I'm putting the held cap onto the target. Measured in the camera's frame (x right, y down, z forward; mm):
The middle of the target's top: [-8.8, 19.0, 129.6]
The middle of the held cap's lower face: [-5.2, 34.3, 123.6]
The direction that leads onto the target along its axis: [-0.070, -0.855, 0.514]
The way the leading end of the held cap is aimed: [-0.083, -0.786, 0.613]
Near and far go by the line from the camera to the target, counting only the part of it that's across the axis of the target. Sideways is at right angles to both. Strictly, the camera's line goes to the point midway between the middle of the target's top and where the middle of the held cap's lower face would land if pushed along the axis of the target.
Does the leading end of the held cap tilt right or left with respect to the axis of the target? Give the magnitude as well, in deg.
left, 1°
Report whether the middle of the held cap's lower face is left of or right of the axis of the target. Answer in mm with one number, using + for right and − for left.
2.5
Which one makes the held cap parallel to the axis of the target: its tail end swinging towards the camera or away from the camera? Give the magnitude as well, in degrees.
away, 7°
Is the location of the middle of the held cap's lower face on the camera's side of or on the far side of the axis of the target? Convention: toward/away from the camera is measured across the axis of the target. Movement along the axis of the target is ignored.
far side
